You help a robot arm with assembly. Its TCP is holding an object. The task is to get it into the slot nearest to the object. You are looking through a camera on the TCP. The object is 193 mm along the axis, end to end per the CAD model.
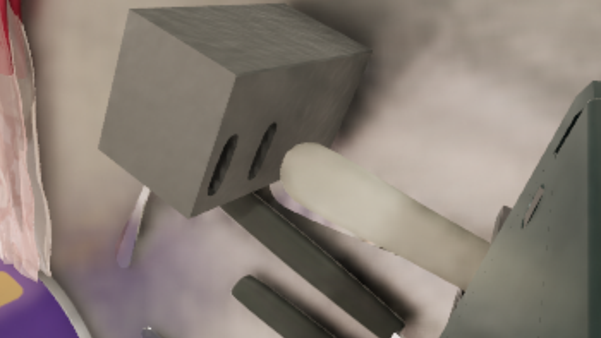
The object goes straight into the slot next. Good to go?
No. Swing the object's tail end 4° toward the bottom of the picture, pivoting on its leading end. Move the object 1.5 mm toward the bottom of the picture and 3.9 mm to the far side. Then slide it straight in.
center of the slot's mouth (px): [262, 152]
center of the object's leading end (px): [283, 160]
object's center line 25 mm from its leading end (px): [358, 201]
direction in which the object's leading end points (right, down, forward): [-0.79, -0.47, 0.40]
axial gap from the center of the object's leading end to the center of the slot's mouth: 8.9 mm
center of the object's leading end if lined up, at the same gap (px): [284, 167]
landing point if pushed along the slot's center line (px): [260, 144]
